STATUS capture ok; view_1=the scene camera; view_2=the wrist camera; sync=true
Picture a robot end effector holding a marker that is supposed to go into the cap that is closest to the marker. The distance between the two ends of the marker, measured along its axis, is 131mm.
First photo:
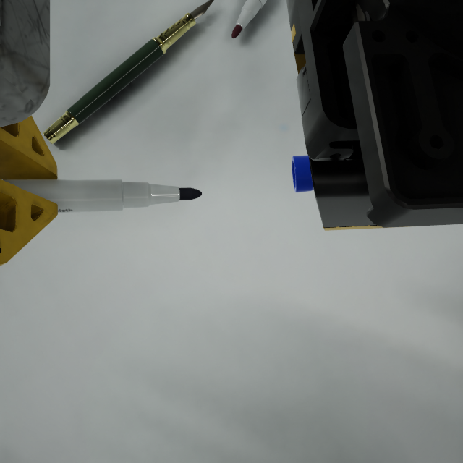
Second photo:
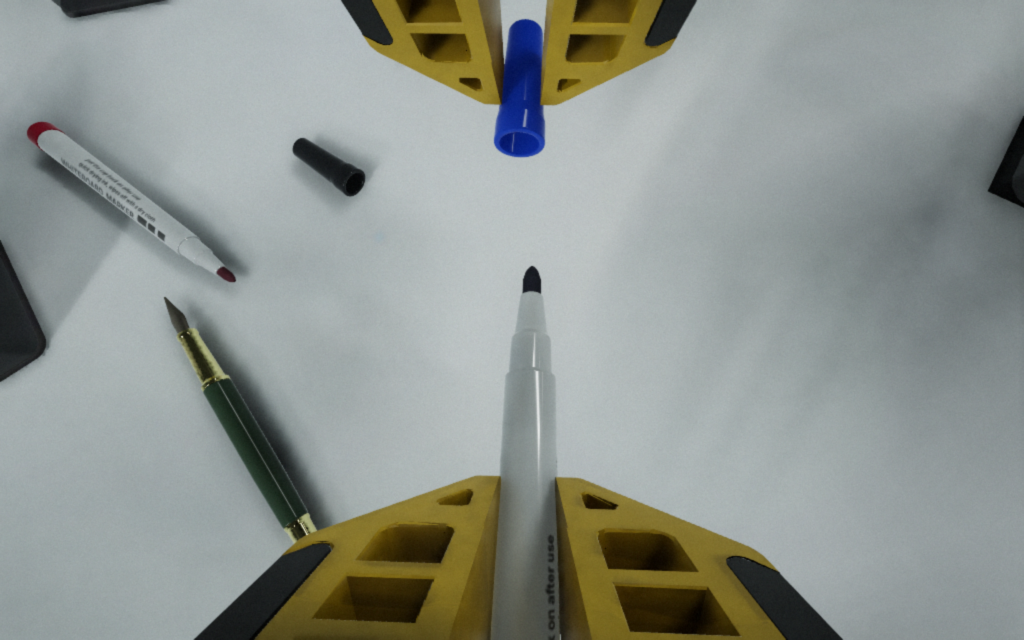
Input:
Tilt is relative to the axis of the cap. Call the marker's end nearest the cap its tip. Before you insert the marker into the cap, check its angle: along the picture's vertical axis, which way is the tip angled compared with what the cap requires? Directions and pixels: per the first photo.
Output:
Down
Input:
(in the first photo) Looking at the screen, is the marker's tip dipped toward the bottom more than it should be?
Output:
Yes
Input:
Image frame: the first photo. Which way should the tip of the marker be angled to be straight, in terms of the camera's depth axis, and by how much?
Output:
Toward the camera, 15°
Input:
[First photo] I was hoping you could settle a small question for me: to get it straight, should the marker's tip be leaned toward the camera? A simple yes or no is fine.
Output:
Yes
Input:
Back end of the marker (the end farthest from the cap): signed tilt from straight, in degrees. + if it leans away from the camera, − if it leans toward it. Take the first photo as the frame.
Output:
-15°
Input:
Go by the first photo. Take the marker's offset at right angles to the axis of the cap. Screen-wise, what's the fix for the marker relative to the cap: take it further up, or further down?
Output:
Take it further up on the screen.
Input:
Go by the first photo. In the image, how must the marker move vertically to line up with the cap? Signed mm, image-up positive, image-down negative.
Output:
+3.8 mm
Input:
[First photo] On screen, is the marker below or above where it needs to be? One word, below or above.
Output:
below
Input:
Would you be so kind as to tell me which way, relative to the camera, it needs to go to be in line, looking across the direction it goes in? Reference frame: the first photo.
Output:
Away from the camera
